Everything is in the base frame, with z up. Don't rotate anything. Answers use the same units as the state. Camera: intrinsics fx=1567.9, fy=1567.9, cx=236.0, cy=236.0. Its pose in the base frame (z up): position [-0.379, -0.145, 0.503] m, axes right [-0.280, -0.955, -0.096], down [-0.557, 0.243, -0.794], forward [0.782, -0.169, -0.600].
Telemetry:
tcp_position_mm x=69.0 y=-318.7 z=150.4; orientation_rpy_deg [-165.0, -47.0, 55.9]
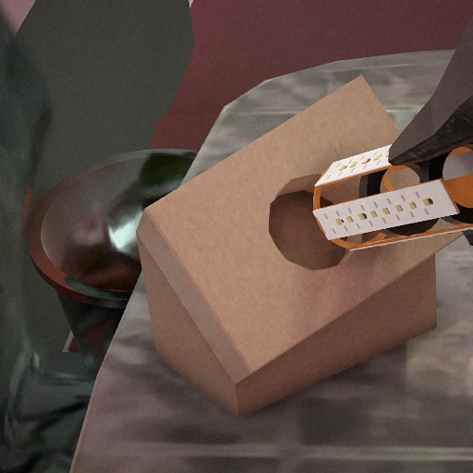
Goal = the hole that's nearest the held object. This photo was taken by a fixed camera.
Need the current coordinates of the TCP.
x=69.0 y=-318.7 z=150.4
